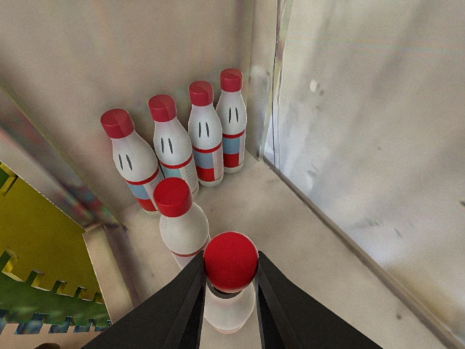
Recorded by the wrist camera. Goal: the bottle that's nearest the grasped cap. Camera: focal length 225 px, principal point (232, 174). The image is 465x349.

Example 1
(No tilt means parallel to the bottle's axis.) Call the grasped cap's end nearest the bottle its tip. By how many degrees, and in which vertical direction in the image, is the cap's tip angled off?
7° up

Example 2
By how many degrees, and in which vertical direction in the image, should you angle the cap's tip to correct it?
7° down

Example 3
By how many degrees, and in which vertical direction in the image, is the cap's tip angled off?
7° up

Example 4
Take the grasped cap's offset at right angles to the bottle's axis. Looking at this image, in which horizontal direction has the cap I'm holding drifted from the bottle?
To the right.

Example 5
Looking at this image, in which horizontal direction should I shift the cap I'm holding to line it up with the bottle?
To the left.

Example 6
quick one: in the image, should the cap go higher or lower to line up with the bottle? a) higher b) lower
b

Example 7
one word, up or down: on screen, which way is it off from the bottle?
up
